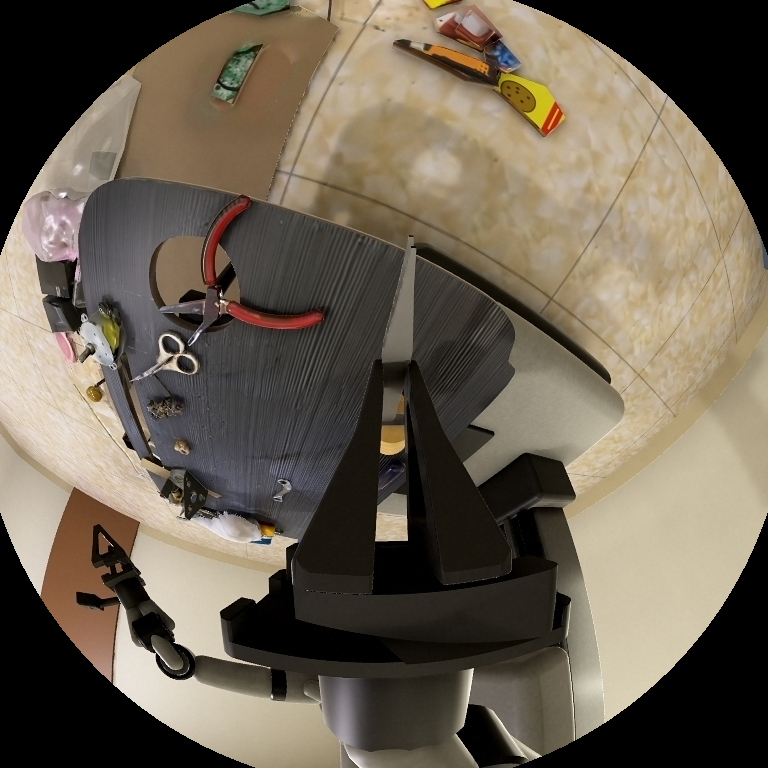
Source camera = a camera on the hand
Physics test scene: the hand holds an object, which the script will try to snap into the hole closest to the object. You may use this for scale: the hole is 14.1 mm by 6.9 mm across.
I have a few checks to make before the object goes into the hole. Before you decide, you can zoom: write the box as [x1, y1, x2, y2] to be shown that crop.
[340, 360, 440, 460]
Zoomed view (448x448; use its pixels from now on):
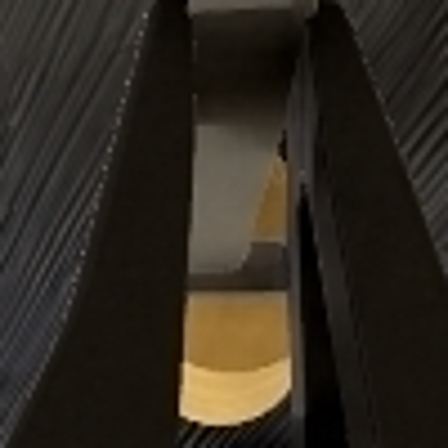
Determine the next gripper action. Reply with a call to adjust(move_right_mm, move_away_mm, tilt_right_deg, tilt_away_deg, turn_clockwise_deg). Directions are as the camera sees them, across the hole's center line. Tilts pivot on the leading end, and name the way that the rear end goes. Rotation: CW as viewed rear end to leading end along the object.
adjust(2.8, -0.2, 0, -4, 2)
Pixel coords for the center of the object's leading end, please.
(211,261)
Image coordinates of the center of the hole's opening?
(232,267)
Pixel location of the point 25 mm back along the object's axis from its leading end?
(222,184)
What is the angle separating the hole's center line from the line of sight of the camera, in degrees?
15.7
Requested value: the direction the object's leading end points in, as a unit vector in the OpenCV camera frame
[-0.04, 0.46, 0.89]
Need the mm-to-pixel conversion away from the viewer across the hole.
7.4
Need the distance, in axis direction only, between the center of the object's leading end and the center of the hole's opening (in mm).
0.5
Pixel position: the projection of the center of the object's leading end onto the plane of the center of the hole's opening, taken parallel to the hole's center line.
(210,263)
